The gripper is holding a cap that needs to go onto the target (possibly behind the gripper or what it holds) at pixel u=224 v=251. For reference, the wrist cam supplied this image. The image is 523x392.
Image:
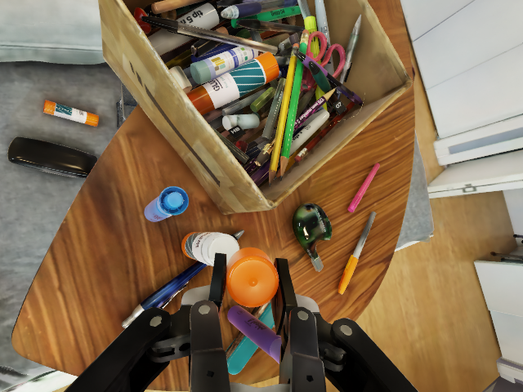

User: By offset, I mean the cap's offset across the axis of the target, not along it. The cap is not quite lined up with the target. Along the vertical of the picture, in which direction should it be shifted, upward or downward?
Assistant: Upward

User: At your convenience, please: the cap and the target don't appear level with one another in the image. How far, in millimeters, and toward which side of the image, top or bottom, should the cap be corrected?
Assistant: Toward the top, 7.5 mm

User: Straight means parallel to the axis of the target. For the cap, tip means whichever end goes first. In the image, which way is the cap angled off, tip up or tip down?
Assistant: Tip up

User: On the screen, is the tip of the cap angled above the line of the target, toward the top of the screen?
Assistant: Yes

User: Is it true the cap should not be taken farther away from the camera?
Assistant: Yes

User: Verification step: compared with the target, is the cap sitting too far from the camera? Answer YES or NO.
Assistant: YES

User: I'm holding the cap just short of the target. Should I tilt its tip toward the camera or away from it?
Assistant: Toward the camera.

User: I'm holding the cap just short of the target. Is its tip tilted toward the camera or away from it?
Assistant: Away from the camera.
